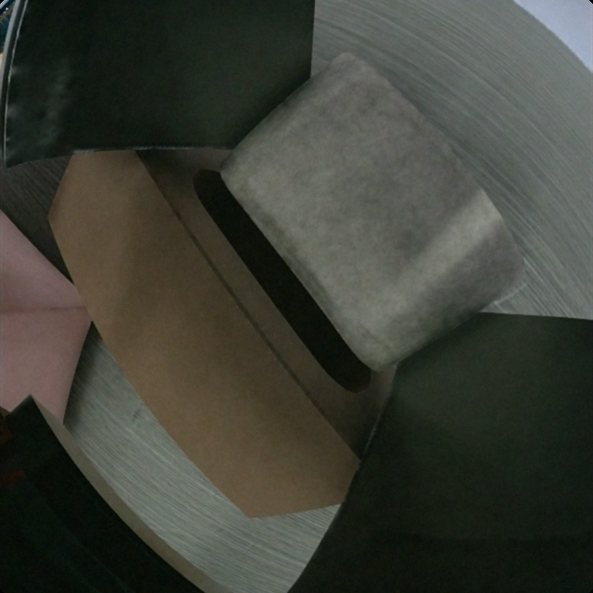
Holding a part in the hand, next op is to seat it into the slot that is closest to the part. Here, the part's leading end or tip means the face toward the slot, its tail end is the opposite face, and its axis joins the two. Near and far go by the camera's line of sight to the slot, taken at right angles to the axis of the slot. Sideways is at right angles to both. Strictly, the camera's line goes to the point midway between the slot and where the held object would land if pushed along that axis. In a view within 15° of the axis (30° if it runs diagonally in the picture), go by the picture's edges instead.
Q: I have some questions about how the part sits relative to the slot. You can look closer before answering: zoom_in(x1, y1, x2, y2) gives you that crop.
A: zoom_in(60, 80, 430, 450)
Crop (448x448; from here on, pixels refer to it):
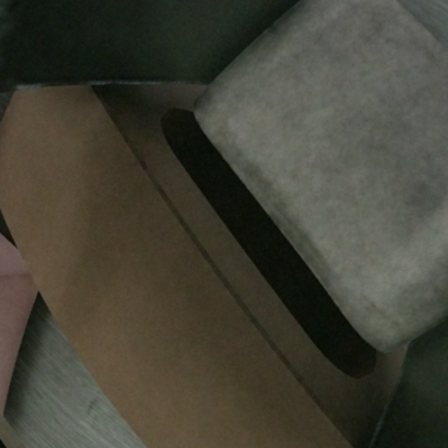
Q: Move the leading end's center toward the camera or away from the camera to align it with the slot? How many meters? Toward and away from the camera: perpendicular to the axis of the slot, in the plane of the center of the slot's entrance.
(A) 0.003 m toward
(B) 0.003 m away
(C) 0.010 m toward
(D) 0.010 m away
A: A
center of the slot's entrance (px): [276, 231]
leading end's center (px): [299, 216]
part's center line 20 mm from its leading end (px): [371, 159]
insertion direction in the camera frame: [-0.73, 0.55, 0.40]
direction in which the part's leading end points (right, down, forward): [-0.73, 0.55, 0.41]
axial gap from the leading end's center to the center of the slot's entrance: 0.005 m
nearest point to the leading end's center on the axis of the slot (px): [294, 217]
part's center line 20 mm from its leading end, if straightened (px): [372, 160]
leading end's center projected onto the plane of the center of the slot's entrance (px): [282, 230]
